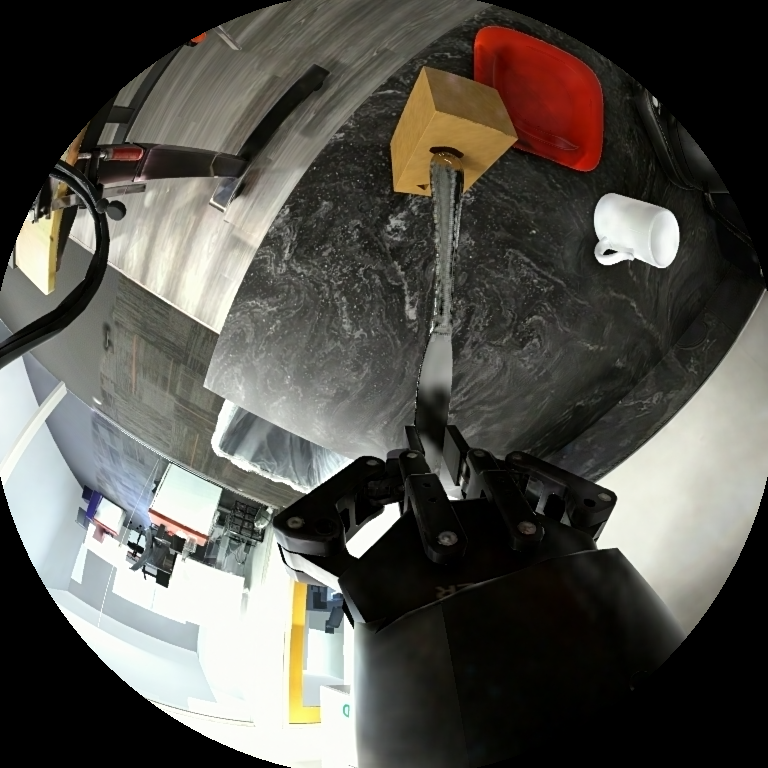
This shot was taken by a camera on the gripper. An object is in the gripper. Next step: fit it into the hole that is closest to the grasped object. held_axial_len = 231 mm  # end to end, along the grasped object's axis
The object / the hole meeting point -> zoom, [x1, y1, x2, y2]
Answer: [350, 110, 500, 260]
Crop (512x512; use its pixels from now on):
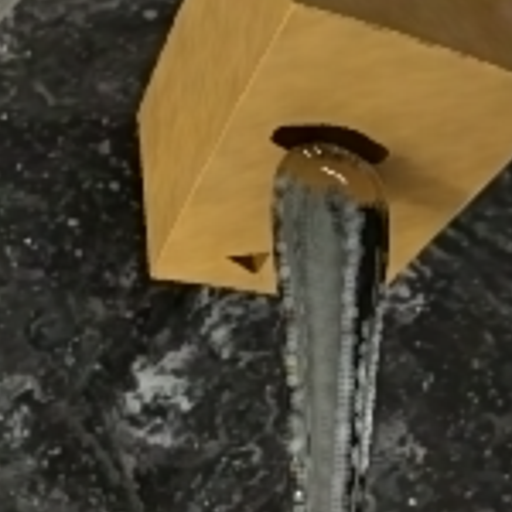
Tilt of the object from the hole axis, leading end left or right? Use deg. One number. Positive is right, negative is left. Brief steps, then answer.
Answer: Leading end at [330, 147]
50 mm back along its center line: [330, 375]
If it were straight, that would be at [367, 362]
The difference has a component of 38.7 px left
At about 5.95 px/mm, that's 38.7 / 5.95 = 6.5 mm
Its back end leans asin(6.5 / 50) = 7° that way, so its leading end points right
Answer: +7
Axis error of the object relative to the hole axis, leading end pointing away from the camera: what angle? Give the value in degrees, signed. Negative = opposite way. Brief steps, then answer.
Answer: Leading end at [330, 147]
50 mm back along its center line: [330, 375]
If it were straight, that would be at [367, 362]
The difference has a component of 13.8 px away from the camera
At about 2.77 px/mm, that's 13.8 / 2.77 = 5.0 mm
Its back end leans asin(5.0 / 50) = 6° that way, so its leading end points toward the camera
Answer: -6
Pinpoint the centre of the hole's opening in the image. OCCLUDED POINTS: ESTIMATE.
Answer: [330, 145]
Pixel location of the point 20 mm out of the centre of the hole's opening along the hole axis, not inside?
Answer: [345, 221]
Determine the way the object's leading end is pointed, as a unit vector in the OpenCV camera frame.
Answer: [0.06, -0.97, -0.22]
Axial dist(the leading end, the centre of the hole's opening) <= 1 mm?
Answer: Yes
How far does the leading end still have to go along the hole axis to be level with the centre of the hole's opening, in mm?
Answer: 0.8 mm
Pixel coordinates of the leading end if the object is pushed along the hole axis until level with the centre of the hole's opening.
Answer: [329, 145]
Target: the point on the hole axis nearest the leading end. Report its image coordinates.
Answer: [331, 147]
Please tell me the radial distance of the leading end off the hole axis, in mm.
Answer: 0.1
